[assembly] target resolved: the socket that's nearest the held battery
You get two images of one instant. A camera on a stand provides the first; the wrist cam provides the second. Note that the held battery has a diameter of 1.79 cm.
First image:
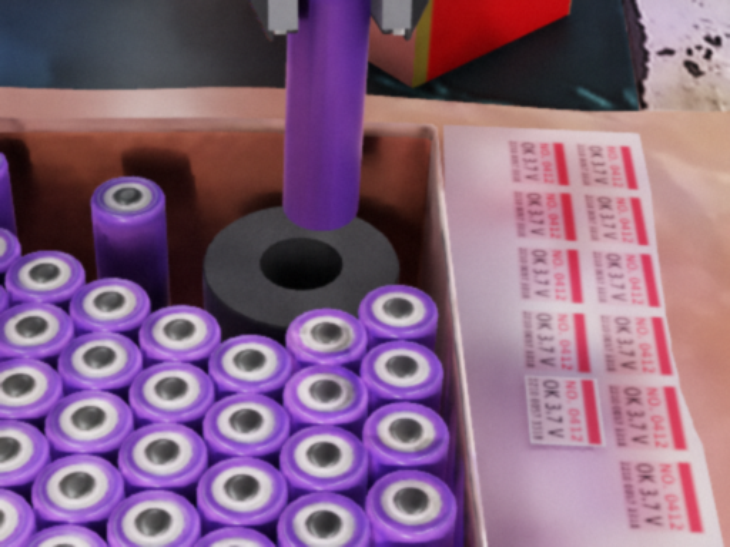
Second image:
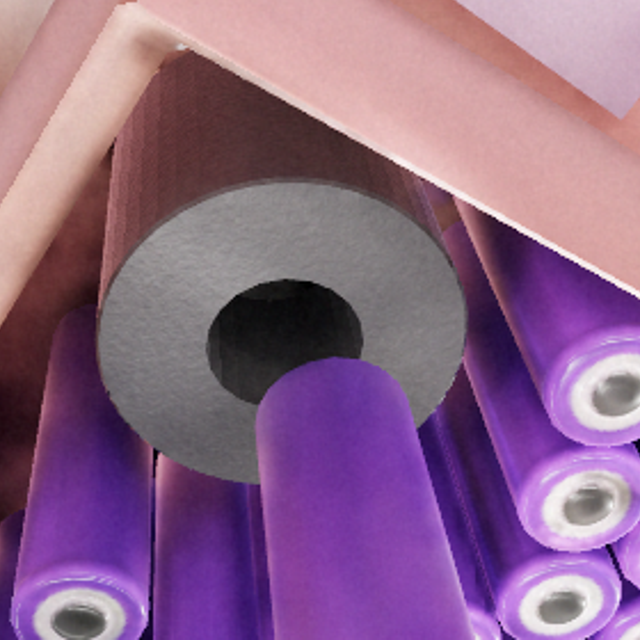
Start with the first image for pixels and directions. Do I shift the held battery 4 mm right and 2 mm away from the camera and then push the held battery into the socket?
Not yet. That move goes the wrong way. Shift the held battery 4 mm left and 2 mm away from the camera. Then guide it straight in.
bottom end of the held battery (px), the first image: (320, 210)
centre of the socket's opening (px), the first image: (301, 263)
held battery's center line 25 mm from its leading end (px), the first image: (324, 123)
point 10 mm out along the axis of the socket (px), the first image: (301, 231)
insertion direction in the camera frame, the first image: [-0.04, 0.77, 0.64]
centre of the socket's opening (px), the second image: (285, 346)
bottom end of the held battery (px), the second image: (331, 416)
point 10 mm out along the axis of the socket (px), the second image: (291, 392)
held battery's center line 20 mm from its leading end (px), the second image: (354, 536)
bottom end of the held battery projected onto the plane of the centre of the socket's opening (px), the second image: (315, 328)
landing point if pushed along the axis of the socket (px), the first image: (318, 268)
